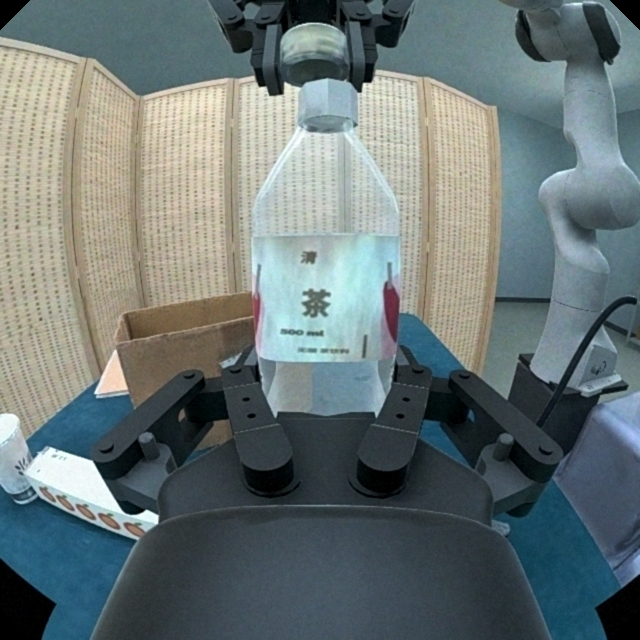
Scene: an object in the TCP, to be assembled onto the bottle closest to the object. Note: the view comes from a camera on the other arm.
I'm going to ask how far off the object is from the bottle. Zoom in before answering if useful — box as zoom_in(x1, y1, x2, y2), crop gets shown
zoom_in(250, 0, 380, 130)
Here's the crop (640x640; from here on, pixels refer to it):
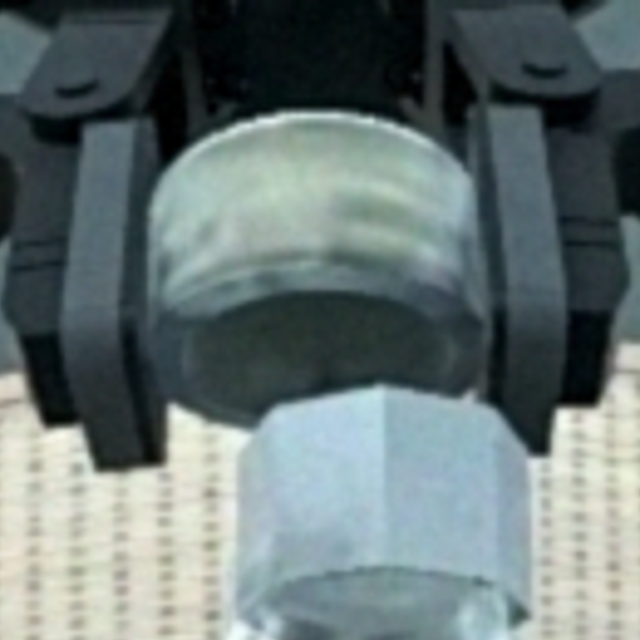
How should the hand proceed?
Tilt the object's rear end 3° toward the camera, pivoting on its lower end. Shift the object 5.8 mm right. Then slide it straight on.
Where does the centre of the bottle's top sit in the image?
x=383, y=449
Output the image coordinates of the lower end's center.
x=318, y=360
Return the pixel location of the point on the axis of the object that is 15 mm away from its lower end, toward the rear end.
x=314, y=245
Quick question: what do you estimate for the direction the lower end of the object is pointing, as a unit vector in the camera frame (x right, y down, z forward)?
[0.03, 0.97, 0.25]
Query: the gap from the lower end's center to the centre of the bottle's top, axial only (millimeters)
10.2 mm
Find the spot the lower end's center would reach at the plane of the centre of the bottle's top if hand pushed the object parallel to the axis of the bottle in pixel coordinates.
x=318, y=448
